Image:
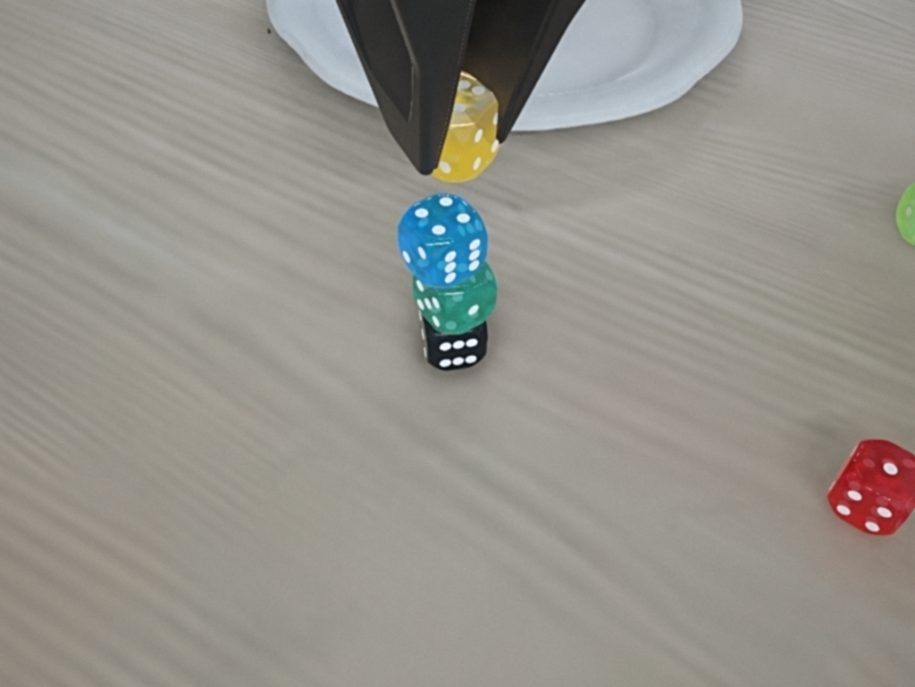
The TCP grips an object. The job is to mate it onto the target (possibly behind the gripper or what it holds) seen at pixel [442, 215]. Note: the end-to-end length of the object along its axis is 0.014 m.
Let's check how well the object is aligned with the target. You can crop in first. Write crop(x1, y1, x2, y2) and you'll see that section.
crop(340, 90, 560, 310)
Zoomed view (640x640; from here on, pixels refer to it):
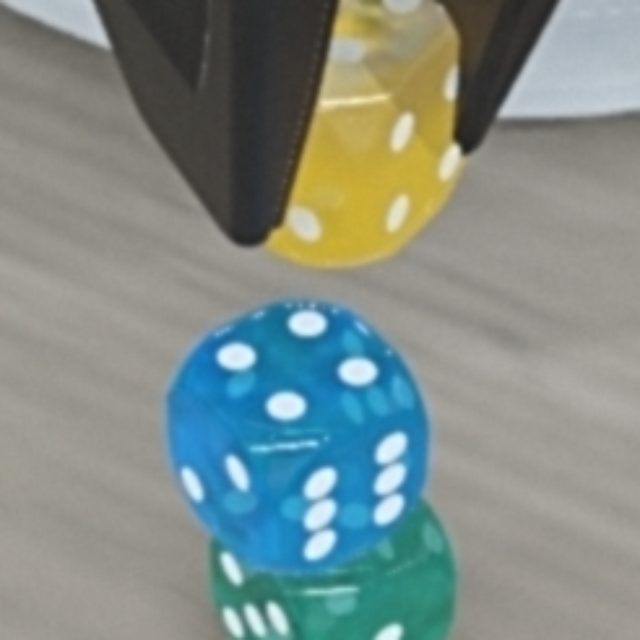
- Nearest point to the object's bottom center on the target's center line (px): (298, 179)
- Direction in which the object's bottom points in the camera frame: [-0.03, 0.63, 0.78]

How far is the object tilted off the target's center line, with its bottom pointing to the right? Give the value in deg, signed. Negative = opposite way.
-1
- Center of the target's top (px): (297, 363)
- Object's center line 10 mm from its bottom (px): (329, 64)
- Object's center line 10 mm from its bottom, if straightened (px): (328, 63)

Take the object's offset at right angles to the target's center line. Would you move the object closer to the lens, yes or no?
No

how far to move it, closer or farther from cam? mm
farther, 1.9 mm
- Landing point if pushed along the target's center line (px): (323, 382)

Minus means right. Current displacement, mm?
-1.8 mm
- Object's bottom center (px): (326, 198)
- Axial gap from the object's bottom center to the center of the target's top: 15.6 mm
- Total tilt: 1 degree
